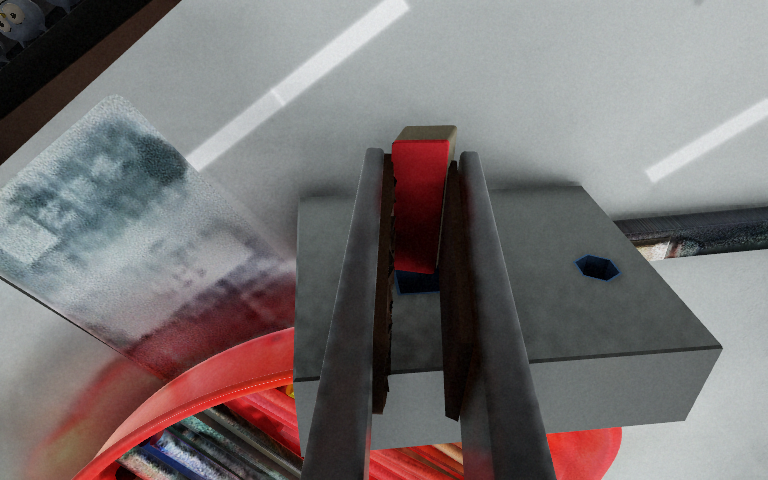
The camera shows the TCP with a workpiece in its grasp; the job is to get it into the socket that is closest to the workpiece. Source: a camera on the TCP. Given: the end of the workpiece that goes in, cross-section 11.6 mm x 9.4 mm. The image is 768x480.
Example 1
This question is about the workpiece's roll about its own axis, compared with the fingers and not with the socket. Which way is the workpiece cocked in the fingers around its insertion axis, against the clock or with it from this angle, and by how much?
With the clock, 16°
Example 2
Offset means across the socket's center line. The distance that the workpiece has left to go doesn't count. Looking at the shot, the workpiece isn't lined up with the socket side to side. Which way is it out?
Left
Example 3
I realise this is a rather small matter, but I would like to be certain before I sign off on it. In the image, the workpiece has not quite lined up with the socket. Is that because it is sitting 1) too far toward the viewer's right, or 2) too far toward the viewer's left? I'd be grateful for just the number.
2
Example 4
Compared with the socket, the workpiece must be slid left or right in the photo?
Right
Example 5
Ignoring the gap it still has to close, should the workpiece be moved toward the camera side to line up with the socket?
No
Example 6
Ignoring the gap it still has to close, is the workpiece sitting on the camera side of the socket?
Yes
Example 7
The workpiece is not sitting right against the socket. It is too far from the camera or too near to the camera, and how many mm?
Too near to the camera, by 5 mm.
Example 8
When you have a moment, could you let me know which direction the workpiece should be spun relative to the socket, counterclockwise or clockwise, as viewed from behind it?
Counterclockwise
